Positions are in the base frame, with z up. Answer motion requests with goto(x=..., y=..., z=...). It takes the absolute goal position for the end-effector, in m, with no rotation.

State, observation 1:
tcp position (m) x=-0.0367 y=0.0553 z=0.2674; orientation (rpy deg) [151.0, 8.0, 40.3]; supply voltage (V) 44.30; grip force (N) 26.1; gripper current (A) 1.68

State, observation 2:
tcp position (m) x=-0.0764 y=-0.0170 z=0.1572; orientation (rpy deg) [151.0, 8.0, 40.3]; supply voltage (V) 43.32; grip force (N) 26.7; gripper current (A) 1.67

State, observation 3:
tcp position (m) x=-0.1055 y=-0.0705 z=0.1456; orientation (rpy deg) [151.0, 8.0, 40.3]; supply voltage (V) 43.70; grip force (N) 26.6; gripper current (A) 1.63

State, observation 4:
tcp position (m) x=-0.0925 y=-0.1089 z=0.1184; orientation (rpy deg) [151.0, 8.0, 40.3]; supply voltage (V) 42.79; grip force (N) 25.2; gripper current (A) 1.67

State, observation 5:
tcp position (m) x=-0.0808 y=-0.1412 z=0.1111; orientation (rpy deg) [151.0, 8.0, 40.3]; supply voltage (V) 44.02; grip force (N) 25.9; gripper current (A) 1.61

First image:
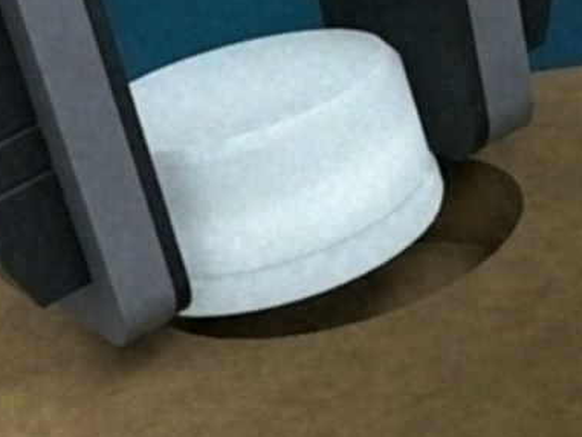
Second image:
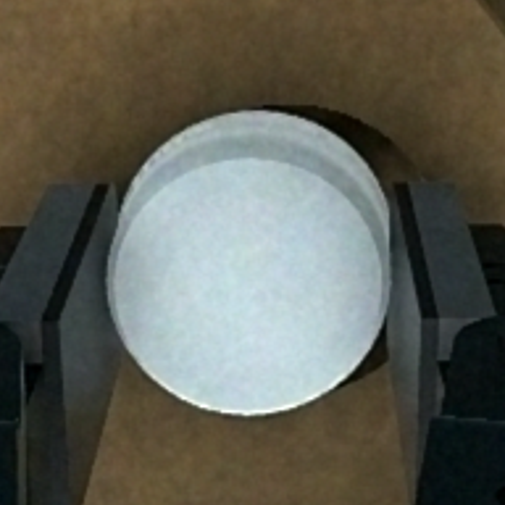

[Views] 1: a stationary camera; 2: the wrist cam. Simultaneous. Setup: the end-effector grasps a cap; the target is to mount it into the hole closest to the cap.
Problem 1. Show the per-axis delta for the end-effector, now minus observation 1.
x=-0.0441 y=-0.1965 z=-0.1563
